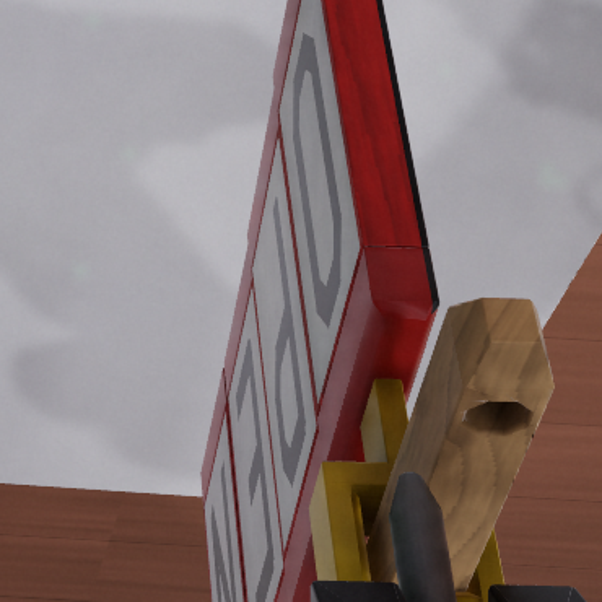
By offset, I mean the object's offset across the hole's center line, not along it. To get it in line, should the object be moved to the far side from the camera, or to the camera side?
To the camera side, 6.9 mm.
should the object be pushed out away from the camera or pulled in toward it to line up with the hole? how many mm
pulled in toward the camera, 6.9 mm
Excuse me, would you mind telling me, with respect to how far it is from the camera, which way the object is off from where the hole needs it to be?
Too far from the camera
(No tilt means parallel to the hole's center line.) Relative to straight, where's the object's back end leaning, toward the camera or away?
It's leaning away from the camera.
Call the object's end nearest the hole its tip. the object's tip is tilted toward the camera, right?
yes
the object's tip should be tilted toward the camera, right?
no
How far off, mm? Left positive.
9.6 mm
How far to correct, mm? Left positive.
-9.6 mm
